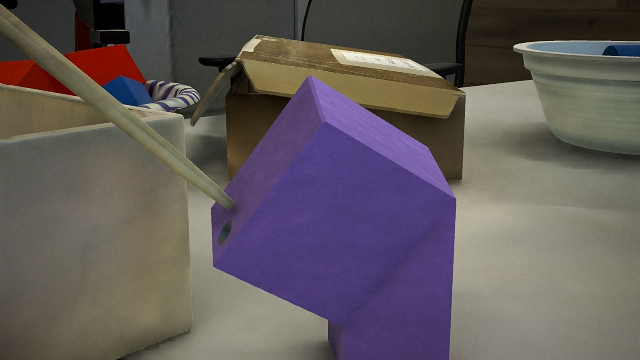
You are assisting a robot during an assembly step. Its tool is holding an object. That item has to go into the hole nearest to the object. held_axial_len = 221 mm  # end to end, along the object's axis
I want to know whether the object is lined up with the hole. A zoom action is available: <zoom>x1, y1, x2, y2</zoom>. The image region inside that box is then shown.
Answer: <zoom>130, 120, 300, 290</zoom>
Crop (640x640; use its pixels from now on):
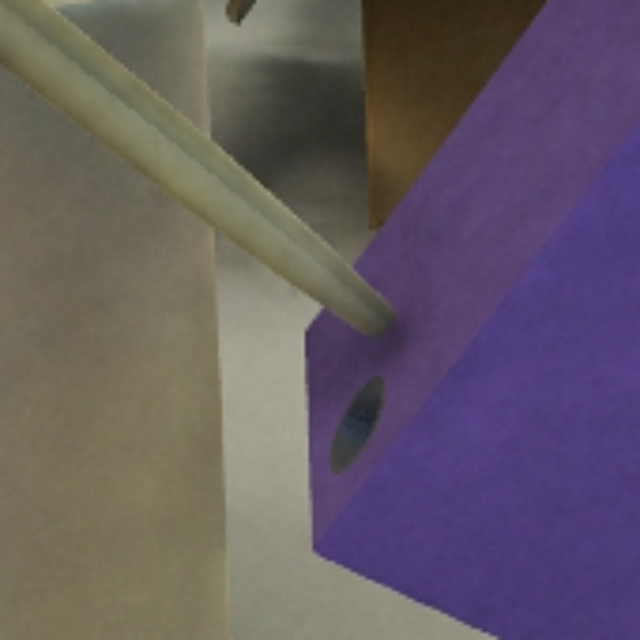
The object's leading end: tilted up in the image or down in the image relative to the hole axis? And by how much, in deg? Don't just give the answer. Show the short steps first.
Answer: Leading end at (386, 326)
20 mm back along its center line: (138, 126)
If it were straight, that would be at (101, 182)
The difference has a component of 66.5 px up in the image
At about 16.84 px/mm, that's 66.5 / 16.84 = 3.9 mm
Its tail end leans asin(3.9 / 20) = 11° that way, so its leading end points down in the image
Final answer: 11 degrees down
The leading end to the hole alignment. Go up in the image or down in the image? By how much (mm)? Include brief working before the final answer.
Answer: Leading end at (386, 326), hole at (357, 425)
Gap along the axis ≈ 1.2 mm
Pushed straight in, it lands at (402, 334)
Its miss has a component of 101.1 px up in the image
Scale that way ≈ 16.13 px/mm
Offset = 101.1 / 16.13 = 6.3 mm
Final answer: 6.3 mm down
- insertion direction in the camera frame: [0.80, 0.44, 0.40]
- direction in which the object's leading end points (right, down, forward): [0.69, 0.61, 0.39]
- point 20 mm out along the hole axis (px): (70, 285)
